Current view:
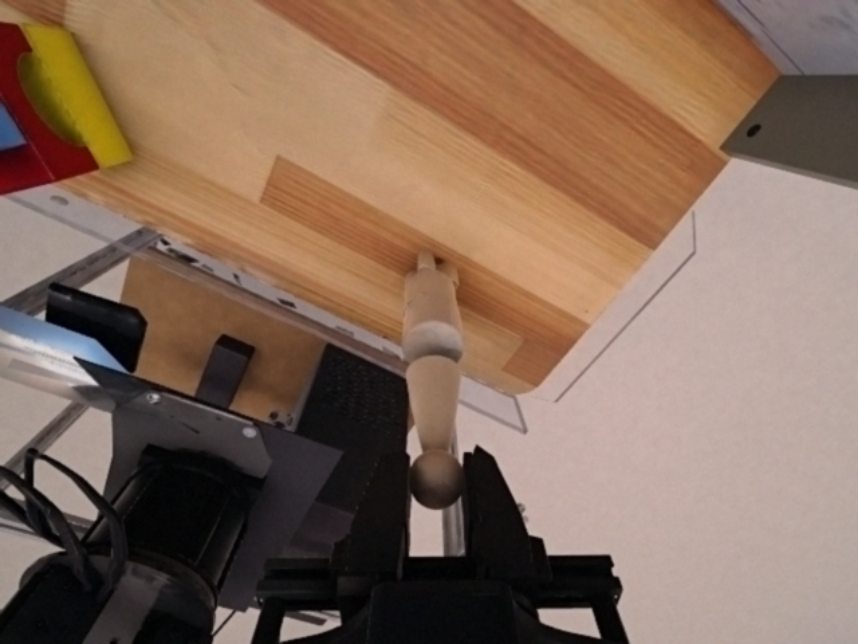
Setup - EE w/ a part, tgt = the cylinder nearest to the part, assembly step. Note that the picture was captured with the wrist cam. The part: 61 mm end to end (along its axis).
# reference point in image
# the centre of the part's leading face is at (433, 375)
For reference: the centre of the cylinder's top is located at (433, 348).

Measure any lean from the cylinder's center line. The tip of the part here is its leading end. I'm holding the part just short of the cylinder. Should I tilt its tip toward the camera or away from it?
Away from the camera.
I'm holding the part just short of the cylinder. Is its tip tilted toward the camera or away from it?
Toward the camera.
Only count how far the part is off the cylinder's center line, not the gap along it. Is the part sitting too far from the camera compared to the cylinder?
Yes
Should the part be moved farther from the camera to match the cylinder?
No
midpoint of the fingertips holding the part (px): (436, 467)
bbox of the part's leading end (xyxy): [405, 355, 461, 393]
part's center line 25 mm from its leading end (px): (434, 420)
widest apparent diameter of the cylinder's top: 62 px
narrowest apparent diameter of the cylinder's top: 52 px
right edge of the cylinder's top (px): (464, 347)
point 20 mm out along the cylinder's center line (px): (434, 375)
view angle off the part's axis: 47°
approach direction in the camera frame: [-0.01, -0.50, 0.87]
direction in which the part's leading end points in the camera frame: [-0.01, -0.64, 0.77]
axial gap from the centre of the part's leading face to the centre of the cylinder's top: 9.5 mm
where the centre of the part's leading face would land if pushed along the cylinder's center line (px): (433, 362)
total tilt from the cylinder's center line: 10°
